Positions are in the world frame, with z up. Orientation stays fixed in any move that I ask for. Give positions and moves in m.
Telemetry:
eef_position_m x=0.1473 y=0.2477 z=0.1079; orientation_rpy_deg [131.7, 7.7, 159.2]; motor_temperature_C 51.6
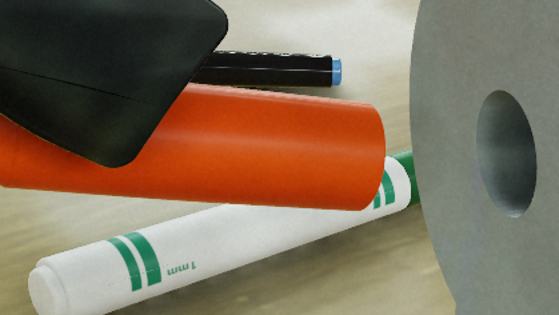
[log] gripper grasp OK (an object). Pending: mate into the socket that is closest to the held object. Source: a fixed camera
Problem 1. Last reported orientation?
[131.7, 7.7, 159.2]
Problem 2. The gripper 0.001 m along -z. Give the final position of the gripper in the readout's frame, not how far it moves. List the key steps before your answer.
Now at x=0.1473 y=0.2477 z=0.1079
Move by x=0.0000 y=0.0000 z=-0.0010
x: 0.1473 + 0.0000 = 0.1473
y: 0.2477 + 0.0000 = 0.2477
z: 0.1079 - 0.0010 = 0.1069
Answer: x=0.1473 y=0.2477 z=0.1069
